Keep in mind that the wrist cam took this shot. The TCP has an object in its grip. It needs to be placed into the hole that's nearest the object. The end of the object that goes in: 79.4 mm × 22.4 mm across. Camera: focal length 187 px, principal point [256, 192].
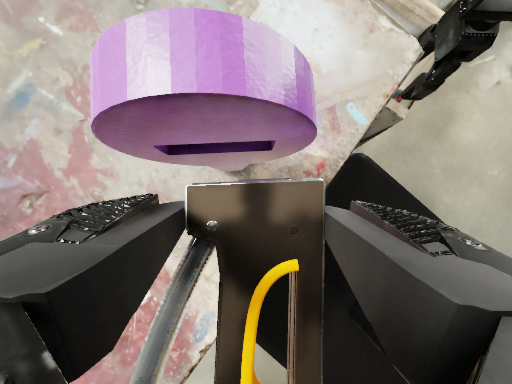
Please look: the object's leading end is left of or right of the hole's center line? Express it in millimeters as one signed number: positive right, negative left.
23.7
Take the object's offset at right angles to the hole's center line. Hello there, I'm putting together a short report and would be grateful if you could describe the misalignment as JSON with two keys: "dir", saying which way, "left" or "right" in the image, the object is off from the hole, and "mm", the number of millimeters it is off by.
{"dir": "right", "mm": 23.7}
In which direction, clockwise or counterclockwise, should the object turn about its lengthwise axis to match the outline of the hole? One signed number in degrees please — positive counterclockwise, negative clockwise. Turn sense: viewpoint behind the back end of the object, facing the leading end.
-1.1
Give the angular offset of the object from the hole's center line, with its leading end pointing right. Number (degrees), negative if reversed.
0.9
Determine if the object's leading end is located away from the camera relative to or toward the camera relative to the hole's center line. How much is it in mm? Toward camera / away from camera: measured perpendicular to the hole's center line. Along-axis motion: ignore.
Can't tell exactly from this view: somewhere between 32.0 mm toward and 21.0 mm toward. I'd look again from closer, or from another side.
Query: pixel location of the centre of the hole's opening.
[217, 148]
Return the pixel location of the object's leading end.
[254, 180]
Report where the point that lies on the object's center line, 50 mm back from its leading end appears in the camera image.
[258, 263]
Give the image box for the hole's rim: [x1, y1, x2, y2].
[151, 140, 276, 155]
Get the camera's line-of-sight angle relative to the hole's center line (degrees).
74.0 degrees
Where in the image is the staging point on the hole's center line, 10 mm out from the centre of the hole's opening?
[218, 161]
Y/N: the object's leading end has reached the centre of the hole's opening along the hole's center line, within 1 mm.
no
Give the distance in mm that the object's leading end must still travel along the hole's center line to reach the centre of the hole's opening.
27.3 mm
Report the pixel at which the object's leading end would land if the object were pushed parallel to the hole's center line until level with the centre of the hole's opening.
[252, 136]
